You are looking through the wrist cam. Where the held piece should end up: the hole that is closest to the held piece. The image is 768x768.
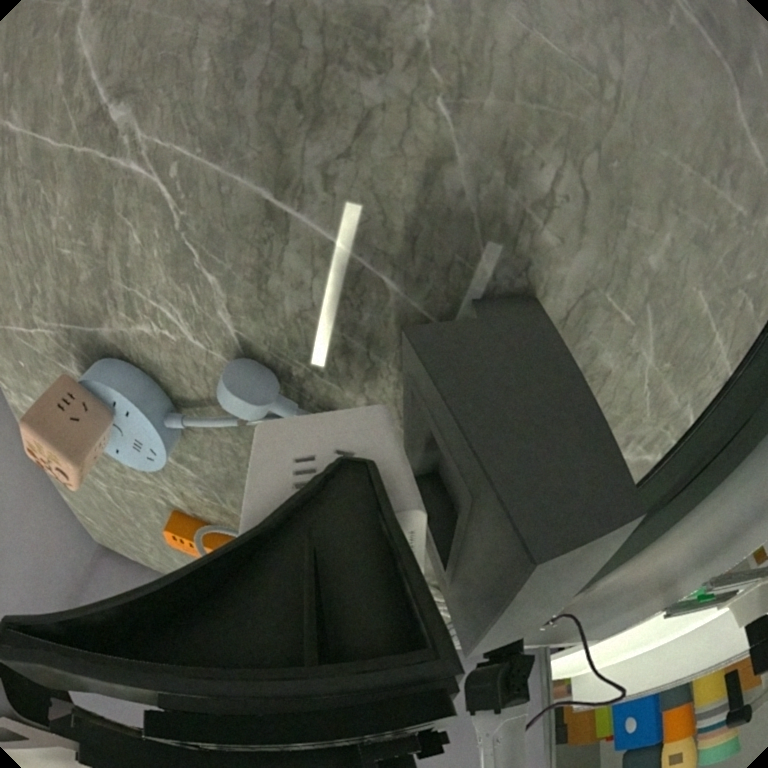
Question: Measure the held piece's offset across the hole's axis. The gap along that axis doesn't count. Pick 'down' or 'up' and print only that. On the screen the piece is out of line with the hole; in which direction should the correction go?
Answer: up

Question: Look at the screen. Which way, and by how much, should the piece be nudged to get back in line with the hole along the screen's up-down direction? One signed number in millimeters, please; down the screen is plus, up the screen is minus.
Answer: -3.8 mm

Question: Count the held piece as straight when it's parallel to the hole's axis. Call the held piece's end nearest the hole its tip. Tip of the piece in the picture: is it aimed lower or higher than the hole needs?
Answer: lower

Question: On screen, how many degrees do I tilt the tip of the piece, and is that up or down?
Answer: 2°, up

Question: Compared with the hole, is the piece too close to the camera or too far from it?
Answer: Too close

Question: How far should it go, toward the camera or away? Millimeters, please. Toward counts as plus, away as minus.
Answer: -6.5 mm
